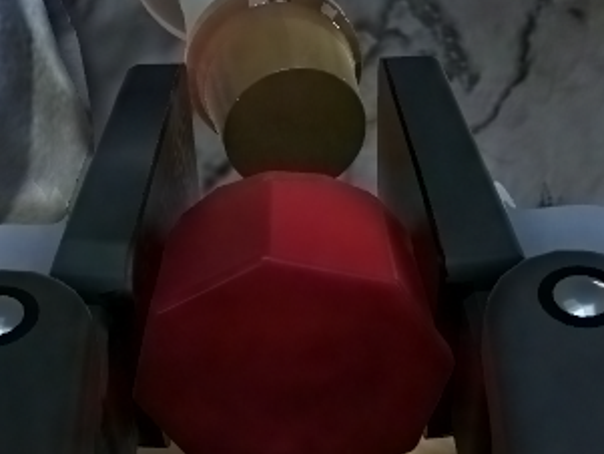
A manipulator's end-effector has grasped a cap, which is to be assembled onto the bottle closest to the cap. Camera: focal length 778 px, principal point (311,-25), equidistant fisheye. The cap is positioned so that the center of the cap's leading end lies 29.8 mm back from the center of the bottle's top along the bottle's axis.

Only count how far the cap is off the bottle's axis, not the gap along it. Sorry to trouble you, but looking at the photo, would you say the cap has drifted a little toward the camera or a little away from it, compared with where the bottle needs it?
toward
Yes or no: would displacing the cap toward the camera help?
No
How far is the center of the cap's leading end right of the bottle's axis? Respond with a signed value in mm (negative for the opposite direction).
-5.2
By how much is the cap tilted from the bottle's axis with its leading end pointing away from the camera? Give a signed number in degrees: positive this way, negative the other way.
+9
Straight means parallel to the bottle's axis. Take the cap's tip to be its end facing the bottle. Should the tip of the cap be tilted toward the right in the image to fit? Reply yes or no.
no
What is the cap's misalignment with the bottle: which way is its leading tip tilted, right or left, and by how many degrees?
Right, 7 degrees
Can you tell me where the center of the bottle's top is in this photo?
(295,133)
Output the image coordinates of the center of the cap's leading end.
(290,286)
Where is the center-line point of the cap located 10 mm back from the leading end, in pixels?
(290,354)
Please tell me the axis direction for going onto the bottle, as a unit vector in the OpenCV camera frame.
[-0.19, -0.30, 0.93]
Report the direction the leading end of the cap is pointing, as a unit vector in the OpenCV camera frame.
[-0.03, -0.19, 0.98]
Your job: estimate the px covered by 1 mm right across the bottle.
8.0
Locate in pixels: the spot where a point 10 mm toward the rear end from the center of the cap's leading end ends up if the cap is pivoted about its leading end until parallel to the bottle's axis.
(310,364)
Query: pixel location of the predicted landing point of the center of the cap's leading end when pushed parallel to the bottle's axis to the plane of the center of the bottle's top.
(250,128)
